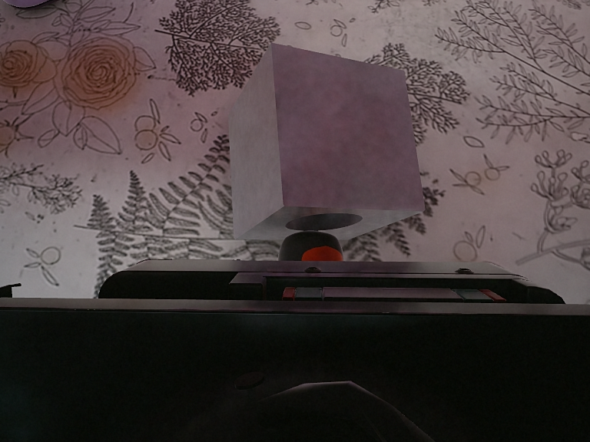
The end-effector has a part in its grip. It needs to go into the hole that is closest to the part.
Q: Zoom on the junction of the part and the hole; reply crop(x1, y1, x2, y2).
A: crop(230, 150, 420, 340)
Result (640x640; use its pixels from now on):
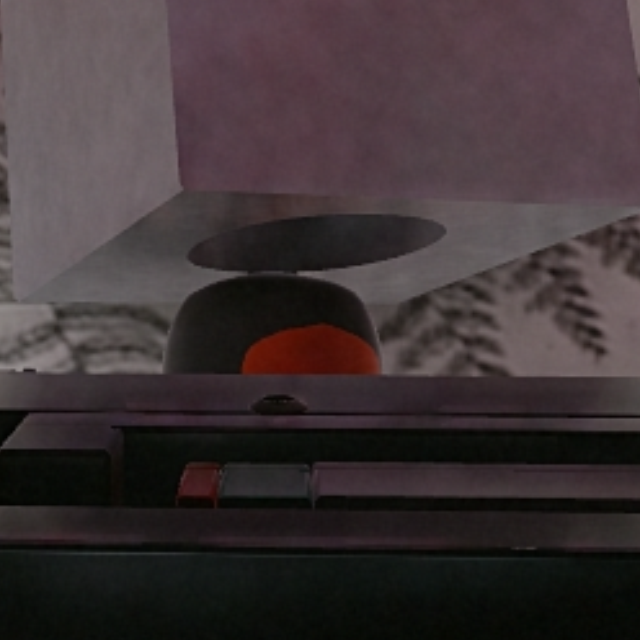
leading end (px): (270, 278)
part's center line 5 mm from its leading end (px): (271, 325)
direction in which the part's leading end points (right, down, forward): [0.00, -0.97, 0.25]
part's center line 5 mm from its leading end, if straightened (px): (274, 325)
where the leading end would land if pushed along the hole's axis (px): (268, 255)
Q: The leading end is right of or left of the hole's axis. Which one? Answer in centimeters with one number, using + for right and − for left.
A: -0.49
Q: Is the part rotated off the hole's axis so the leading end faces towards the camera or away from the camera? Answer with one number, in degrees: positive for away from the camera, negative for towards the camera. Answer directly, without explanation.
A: 2
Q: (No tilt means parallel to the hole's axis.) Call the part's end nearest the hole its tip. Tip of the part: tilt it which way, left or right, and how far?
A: 4° to the left
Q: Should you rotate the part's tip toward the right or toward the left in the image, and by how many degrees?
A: Toward the left, 4°
